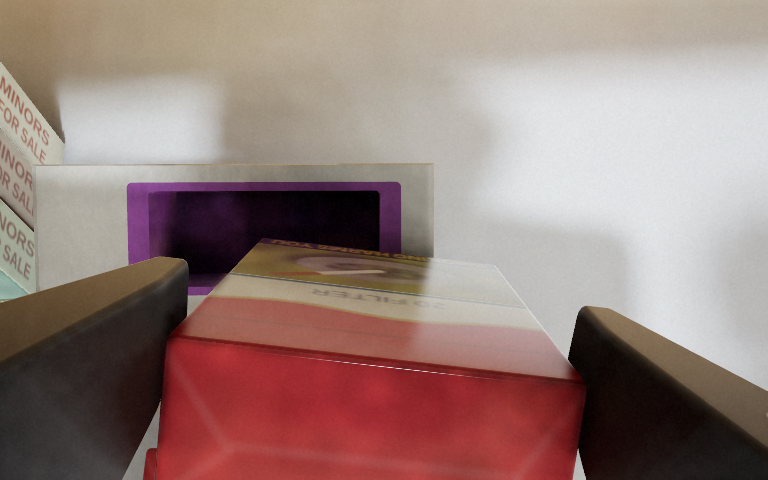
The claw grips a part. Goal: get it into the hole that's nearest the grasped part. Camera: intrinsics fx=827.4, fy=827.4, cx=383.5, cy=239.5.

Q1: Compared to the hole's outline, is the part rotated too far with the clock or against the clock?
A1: with
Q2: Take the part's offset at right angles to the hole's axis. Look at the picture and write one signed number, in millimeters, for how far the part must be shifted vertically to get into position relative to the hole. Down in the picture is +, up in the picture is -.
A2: -13.2 mm
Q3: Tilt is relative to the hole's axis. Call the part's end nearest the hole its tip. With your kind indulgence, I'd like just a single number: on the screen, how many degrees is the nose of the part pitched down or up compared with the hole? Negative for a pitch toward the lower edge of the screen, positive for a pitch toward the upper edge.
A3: +4°
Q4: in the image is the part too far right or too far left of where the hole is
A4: too far right
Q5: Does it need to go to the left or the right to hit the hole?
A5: left
